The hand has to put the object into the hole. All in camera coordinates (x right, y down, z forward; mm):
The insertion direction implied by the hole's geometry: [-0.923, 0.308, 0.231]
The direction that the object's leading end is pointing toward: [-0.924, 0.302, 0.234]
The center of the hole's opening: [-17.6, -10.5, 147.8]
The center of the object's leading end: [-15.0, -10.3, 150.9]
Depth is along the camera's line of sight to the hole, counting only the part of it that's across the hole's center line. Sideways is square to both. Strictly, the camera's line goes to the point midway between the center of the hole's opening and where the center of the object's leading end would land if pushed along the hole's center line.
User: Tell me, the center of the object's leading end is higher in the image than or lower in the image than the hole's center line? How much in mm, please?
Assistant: 1 mm lower
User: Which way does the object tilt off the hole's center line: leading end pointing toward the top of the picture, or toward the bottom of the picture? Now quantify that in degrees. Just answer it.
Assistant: 0°
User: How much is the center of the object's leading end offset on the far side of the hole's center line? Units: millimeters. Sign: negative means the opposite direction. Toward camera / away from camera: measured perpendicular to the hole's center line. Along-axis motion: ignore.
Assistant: 3
